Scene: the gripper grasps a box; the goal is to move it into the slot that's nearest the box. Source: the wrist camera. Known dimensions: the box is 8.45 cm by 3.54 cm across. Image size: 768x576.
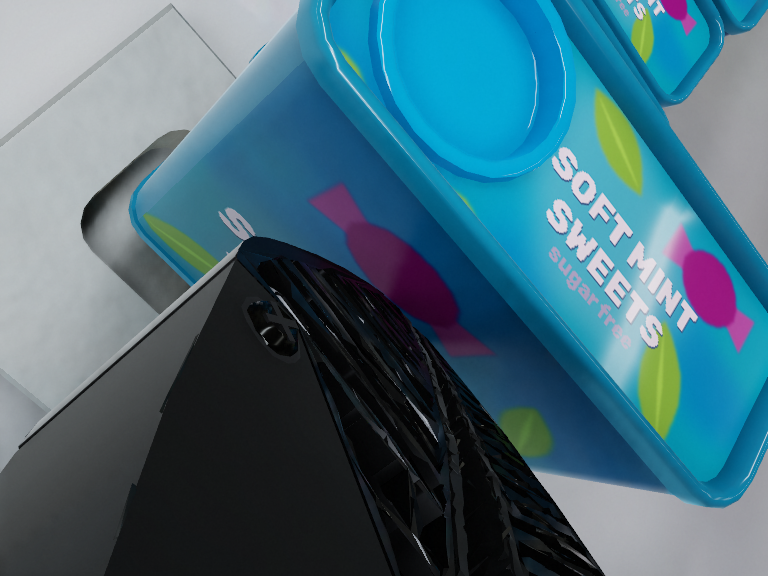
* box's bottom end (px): (297, 289)
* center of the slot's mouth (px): (255, 296)
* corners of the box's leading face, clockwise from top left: (111, 208), (222, 110), (447, 355), (368, 460)
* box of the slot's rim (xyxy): [62, 114, 407, 465]
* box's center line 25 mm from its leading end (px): (342, 277)
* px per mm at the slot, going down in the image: 3.9
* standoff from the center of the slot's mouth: 17.4 mm
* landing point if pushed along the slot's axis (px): (271, 292)

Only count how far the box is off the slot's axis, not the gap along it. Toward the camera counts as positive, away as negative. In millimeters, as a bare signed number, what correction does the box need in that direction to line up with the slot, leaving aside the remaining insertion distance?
4.7

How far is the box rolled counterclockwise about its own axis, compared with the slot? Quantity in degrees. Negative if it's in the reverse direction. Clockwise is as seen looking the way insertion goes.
-1

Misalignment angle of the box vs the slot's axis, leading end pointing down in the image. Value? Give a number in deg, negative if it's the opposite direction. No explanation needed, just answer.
4

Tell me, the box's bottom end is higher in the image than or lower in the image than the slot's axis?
higher
